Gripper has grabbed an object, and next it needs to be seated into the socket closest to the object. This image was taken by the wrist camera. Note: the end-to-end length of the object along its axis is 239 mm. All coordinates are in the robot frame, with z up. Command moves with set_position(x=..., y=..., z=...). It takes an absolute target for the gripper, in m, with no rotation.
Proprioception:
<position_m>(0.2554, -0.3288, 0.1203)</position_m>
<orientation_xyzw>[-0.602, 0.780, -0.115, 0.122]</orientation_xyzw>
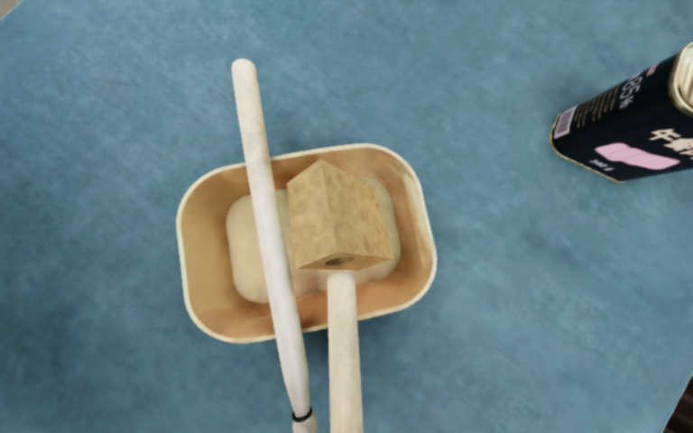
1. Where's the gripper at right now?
(0.2554, -0.3288, 0.1203)
